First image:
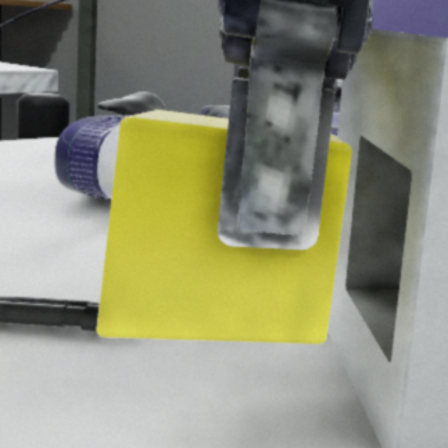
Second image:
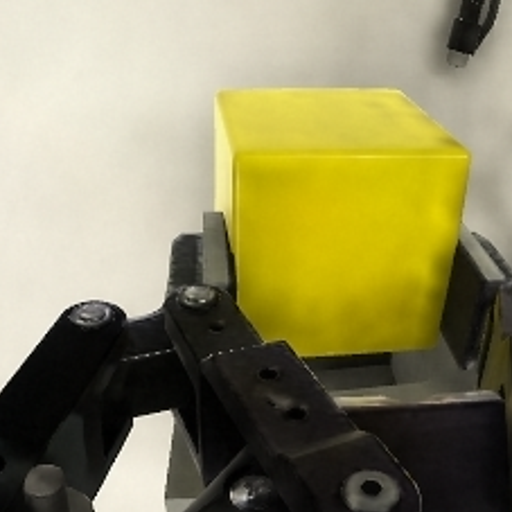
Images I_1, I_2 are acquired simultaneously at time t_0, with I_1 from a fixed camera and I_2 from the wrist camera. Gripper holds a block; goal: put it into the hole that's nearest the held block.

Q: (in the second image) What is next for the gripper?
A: Tilt the block's tail end 7° left and 3° to the far side, pivoting on its leading end. Roll it 6° clockwise, as seen from its tail end. Shift the block 3.5 mm to the far side. Then push it straight in.

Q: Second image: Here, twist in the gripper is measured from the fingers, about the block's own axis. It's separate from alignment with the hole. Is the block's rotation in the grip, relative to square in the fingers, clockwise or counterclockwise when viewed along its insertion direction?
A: Counterclockwise

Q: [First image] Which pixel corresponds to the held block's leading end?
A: (329, 226)

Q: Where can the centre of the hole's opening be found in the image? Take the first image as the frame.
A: (373, 238)

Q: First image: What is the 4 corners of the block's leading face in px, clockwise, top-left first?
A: (331, 132), (354, 145), (326, 346), (310, 288)

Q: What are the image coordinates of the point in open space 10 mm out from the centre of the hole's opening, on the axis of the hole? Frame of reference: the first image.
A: (338, 238)

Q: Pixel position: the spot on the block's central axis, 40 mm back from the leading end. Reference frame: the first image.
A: (170, 212)

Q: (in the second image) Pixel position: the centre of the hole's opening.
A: (318, 336)

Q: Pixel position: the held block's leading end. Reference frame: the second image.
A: (317, 301)

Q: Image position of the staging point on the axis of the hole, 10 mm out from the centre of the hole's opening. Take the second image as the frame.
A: (316, 304)

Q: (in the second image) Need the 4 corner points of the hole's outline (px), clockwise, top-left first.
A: (225, 298), (392, 283), (431, 381), (221, 400)

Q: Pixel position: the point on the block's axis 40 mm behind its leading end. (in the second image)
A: (329, 155)

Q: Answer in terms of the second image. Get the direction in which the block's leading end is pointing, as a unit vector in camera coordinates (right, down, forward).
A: [0.02, 0.90, 0.44]

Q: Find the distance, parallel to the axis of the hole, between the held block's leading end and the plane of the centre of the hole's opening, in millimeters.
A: 12.9 mm

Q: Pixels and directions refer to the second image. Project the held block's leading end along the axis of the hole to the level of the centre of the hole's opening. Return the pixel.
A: (319, 343)

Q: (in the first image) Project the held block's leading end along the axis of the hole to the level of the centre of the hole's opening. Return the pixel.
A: (375, 226)

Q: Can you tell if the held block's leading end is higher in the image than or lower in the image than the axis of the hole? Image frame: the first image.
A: higher

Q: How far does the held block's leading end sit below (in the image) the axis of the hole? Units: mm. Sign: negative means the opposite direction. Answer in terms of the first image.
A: -3.3
